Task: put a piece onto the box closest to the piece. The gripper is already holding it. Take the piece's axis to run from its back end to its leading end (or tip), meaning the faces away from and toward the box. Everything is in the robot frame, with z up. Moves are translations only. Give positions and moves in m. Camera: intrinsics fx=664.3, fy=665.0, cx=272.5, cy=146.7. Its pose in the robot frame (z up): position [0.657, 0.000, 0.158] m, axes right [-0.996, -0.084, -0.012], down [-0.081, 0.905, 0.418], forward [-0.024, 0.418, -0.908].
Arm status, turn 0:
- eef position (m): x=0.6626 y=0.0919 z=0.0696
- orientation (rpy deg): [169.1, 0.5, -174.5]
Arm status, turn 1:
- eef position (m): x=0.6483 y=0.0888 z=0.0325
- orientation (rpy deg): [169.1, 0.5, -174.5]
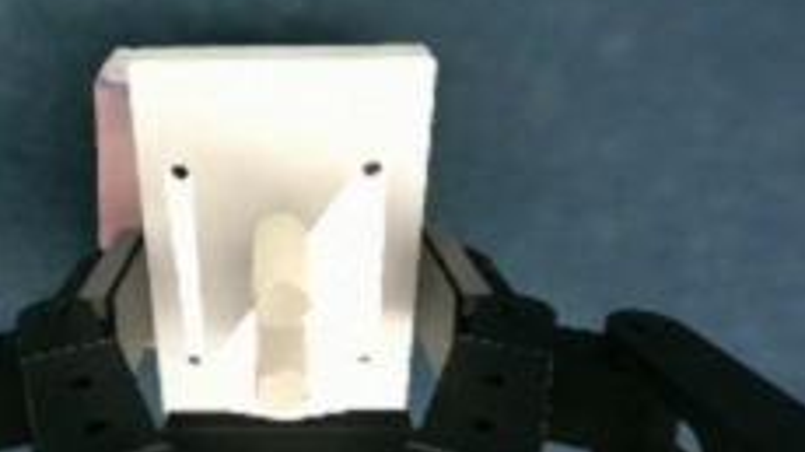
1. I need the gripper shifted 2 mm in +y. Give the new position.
x=0.6483 y=0.0908 z=0.0325
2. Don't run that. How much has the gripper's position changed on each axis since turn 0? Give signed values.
x=-0.0143 y=-0.0031 z=-0.0371
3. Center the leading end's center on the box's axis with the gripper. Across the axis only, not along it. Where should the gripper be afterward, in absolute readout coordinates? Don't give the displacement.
x=0.6657 y=0.0878 z=0.0325
